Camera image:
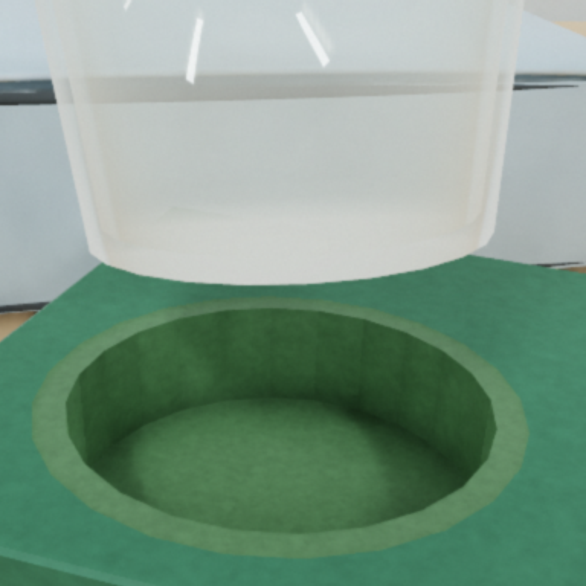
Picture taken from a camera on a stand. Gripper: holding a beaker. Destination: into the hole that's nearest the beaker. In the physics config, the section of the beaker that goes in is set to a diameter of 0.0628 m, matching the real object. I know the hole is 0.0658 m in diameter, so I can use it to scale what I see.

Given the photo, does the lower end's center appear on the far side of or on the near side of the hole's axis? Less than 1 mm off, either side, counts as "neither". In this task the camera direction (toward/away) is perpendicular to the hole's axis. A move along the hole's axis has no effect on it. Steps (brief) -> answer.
Lower end at (291, 230), hole at (283, 401)
Gap along the axis ≈ 24.5 mm
Pushed straight in, it lands at (286, 373)
Its miss has a component of 28.1 px to the far side
Scale that way ≈ 3.14 px/mm
Offset = 28.1 / 3.14 = 8.9 mm
Answer: Far side
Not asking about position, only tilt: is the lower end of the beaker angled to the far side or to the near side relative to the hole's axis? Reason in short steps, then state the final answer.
If it were straight, the beaker would be seen about 69° from end-on
It's seen about 77° from end-on
Its top leans 77 - 69 = 8° to the far side, so its lower end points to the near side
Answer: Near side
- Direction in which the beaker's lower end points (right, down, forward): [0.03, 0.91, 0.41]
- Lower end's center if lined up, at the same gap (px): (288, 253)
